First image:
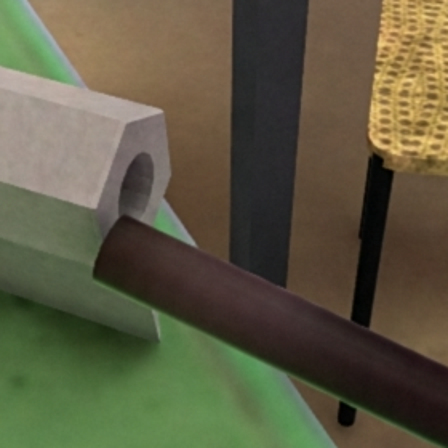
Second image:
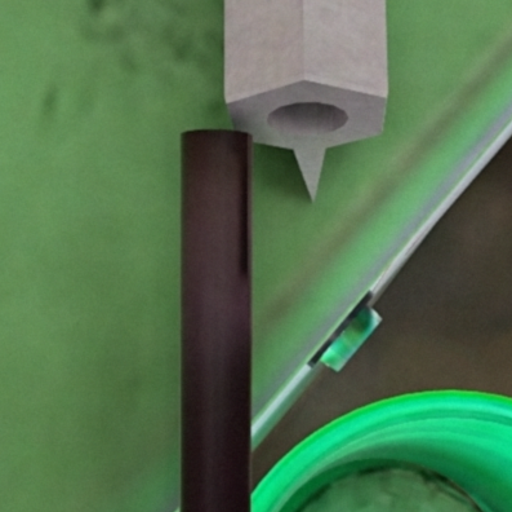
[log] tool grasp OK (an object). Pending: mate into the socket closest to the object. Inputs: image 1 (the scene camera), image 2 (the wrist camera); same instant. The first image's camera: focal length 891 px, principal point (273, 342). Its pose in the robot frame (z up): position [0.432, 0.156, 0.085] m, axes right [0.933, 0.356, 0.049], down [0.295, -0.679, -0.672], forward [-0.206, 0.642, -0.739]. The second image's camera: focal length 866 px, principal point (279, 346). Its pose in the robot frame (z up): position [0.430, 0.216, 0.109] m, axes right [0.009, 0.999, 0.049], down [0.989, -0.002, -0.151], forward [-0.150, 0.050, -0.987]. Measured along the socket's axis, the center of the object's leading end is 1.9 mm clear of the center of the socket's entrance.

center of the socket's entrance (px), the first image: (136, 190)
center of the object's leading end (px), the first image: (110, 248)
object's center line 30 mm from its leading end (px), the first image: (378, 375)
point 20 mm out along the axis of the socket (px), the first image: (309, 240)
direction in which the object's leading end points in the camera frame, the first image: [-0.90, -0.43, 0.05]
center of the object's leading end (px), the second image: (216, 135)
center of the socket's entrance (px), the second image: (307, 119)
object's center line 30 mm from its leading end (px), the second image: (215, 422)
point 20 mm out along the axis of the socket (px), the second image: (310, 307)
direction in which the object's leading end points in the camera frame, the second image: [0.01, -1.00, -0.06]
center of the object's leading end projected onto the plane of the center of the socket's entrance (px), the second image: (216, 118)
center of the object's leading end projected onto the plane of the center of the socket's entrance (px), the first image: (94, 243)
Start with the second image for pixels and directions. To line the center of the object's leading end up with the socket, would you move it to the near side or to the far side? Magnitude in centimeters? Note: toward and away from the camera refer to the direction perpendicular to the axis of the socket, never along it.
0.0 cm
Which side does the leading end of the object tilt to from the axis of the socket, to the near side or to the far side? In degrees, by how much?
near side, 12°
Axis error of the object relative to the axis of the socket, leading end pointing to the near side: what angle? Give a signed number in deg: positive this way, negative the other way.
12
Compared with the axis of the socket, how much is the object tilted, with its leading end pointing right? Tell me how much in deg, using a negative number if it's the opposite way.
1
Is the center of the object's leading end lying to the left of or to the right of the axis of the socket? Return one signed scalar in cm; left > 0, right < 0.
1.0
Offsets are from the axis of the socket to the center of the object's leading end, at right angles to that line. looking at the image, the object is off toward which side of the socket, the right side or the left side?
the left side
